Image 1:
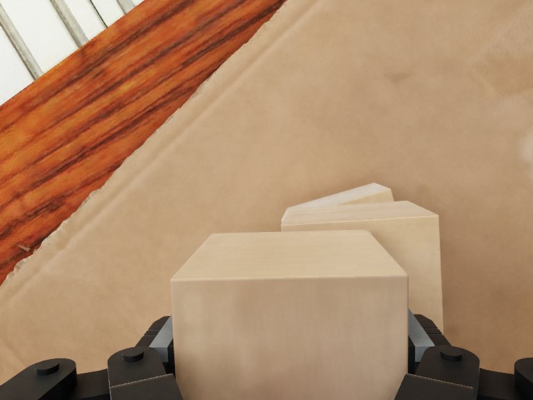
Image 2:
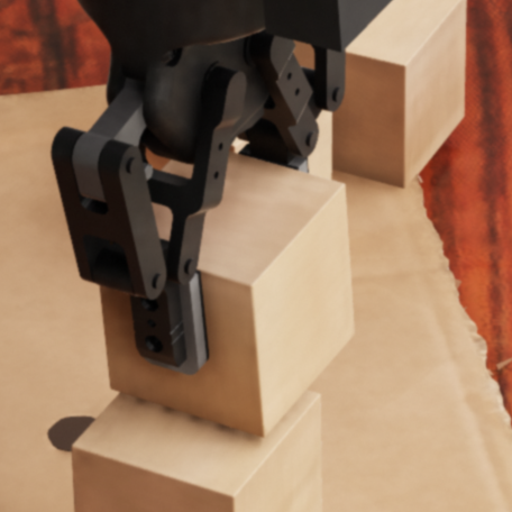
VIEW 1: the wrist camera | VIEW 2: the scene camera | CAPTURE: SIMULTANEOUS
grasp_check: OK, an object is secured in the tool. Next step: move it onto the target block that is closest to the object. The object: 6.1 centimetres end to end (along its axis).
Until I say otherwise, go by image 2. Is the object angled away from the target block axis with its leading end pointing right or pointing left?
right
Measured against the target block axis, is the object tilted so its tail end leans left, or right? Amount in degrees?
3 deg left
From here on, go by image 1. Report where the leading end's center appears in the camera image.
(290,304)
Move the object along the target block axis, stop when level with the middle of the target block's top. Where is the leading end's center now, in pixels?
(291,301)
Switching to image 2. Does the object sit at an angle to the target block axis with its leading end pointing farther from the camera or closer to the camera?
farther
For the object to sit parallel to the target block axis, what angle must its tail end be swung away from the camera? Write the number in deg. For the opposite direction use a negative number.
2
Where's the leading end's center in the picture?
(233,362)
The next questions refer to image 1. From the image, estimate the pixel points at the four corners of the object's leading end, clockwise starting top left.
(211,233), (367,229), (369,374), (218,375)
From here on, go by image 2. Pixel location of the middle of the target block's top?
(196,419)
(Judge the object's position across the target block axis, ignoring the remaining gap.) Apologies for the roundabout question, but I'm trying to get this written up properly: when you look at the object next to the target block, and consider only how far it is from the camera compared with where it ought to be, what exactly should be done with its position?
Move it closer to the camera
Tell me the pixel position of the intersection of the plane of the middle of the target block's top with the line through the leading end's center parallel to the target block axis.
(233,371)
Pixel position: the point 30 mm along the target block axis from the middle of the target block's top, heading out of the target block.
(194,343)
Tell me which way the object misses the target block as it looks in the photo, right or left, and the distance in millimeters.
Right, 12 millimeters
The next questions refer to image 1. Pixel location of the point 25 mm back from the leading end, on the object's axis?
(290,330)
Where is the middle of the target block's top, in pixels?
(362,294)
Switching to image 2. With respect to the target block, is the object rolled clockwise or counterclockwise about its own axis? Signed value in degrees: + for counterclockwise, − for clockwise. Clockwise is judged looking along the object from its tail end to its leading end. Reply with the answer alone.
-2
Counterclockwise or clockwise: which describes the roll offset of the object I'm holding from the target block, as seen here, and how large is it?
Clockwise, 2°.
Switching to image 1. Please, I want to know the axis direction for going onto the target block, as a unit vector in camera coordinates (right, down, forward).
[0.11, -0.09, 0.99]
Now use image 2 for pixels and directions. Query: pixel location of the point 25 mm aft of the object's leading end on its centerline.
(227,300)
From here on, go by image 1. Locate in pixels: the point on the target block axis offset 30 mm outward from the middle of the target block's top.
(372,322)
